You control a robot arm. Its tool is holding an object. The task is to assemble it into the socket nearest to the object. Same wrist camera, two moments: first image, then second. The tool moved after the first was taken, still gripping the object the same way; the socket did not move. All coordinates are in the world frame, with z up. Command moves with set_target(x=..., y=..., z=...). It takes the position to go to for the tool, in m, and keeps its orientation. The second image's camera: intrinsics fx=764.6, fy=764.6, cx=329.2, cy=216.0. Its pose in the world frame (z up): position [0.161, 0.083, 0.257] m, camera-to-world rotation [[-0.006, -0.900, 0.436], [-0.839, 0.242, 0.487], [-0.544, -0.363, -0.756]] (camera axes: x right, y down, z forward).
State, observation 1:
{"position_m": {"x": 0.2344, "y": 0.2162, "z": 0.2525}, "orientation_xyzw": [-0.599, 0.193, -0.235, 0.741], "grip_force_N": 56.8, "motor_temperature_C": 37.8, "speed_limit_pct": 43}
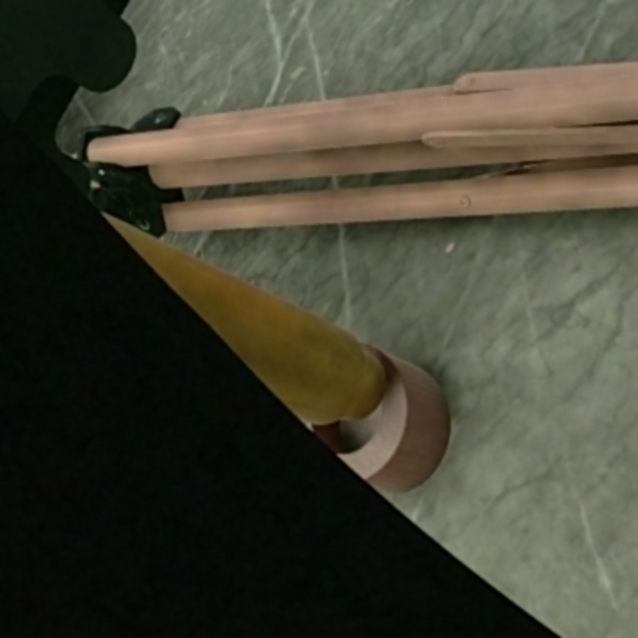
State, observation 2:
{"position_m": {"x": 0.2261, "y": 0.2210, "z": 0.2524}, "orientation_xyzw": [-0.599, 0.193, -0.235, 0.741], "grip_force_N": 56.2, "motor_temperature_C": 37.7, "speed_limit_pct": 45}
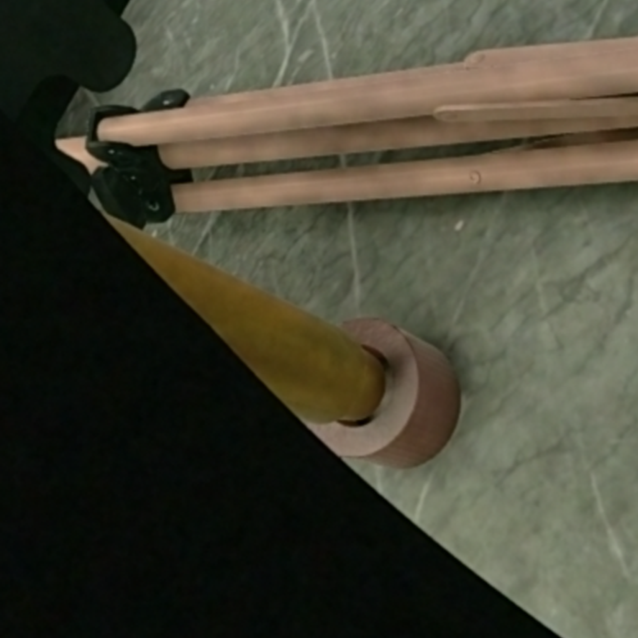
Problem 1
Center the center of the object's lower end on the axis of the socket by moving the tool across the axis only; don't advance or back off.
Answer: set_target(x=0.2269, y=0.2225, z=0.2524)
